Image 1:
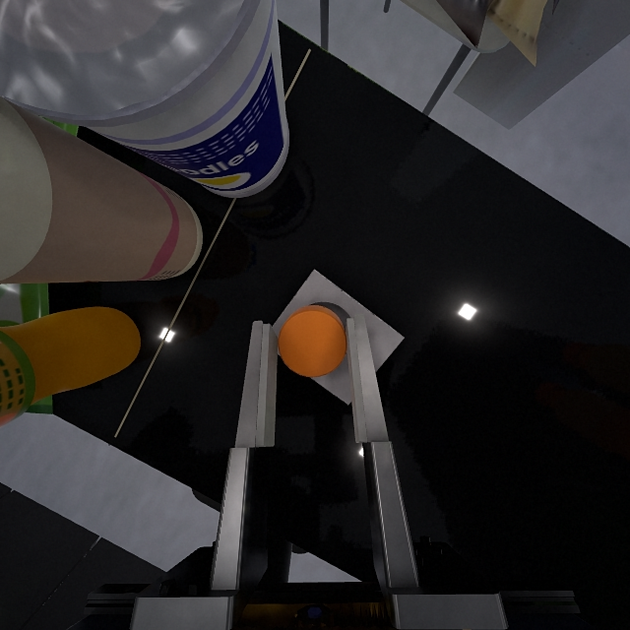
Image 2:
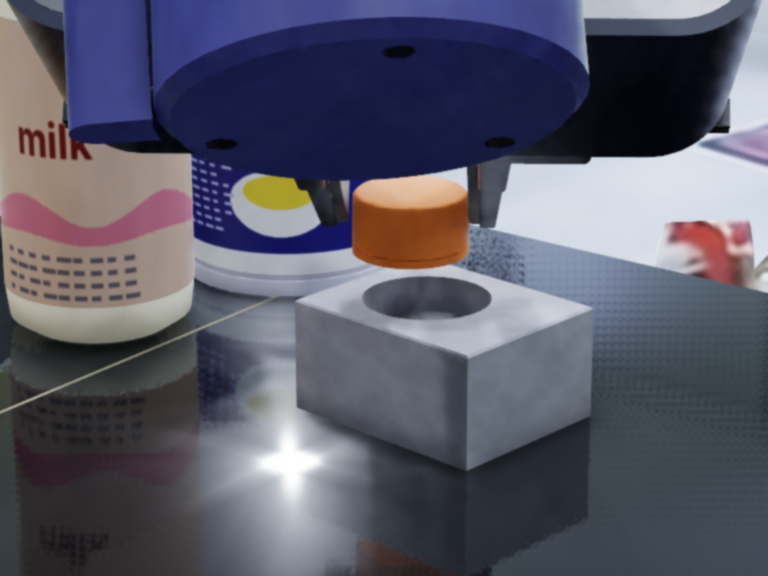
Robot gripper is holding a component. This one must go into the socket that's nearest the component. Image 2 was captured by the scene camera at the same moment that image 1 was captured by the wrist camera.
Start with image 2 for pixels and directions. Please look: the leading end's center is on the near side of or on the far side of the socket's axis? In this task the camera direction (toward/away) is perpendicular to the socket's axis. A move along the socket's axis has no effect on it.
far side

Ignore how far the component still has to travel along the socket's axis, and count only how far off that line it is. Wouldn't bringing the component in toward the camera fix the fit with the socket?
Yes

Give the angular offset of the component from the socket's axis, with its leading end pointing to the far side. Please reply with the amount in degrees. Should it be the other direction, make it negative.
0

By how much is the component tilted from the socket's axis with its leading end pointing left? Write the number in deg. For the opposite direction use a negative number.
0

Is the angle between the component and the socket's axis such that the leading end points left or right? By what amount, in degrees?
0 degrees
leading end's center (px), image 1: x=313, y=335
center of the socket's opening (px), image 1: x=323, y=333
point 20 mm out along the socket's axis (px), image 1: x=322, y=342
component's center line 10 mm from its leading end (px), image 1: x=312, y=340
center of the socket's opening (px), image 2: x=426, y=297
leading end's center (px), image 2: x=410, y=251
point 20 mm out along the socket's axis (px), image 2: x=427, y=229
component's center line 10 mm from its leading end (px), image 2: x=410, y=217
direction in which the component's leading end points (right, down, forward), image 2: [0.00, 0.94, 0.33]
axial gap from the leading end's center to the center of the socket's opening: 13 mm
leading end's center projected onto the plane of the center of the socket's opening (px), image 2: x=410, y=295
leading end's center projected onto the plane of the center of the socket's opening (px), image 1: x=314, y=330
